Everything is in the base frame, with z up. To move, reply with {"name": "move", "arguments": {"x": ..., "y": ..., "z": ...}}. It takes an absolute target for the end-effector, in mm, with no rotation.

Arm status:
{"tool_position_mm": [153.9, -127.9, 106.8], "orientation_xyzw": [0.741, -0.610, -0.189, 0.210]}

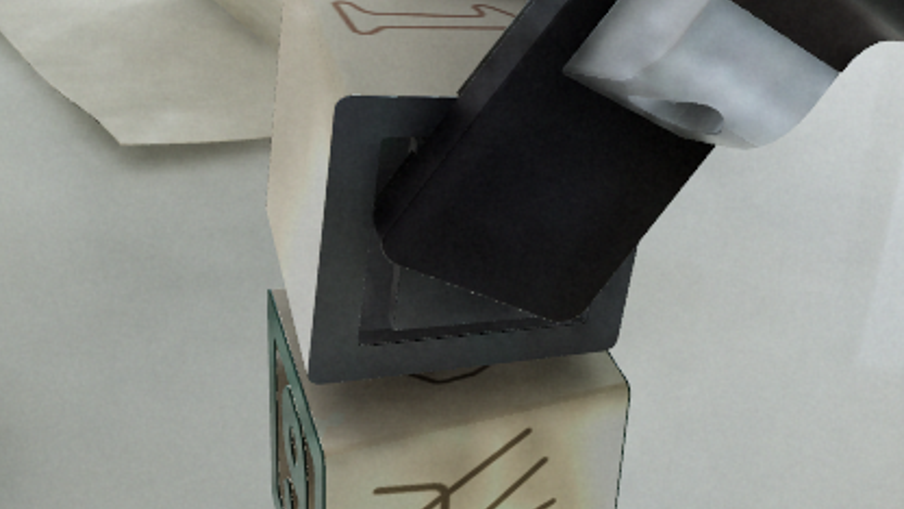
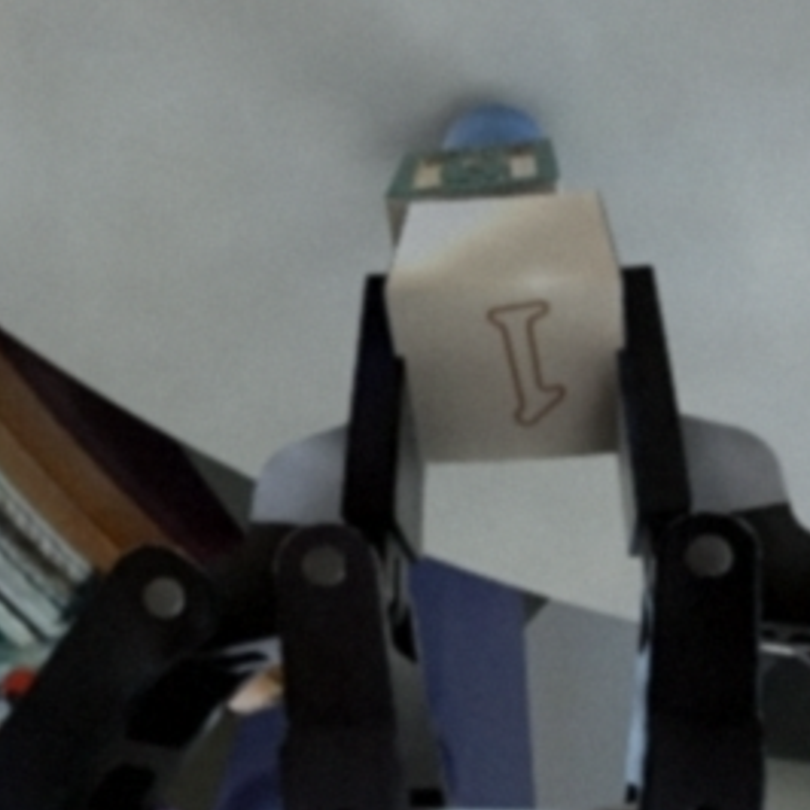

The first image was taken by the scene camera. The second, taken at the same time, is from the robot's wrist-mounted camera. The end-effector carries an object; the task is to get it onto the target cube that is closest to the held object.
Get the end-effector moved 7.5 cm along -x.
{"name": "move", "arguments": {"x": 78.9, "y": -127.9, "z": 106.8}}
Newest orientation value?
[0.741, -0.610, -0.189, 0.210]
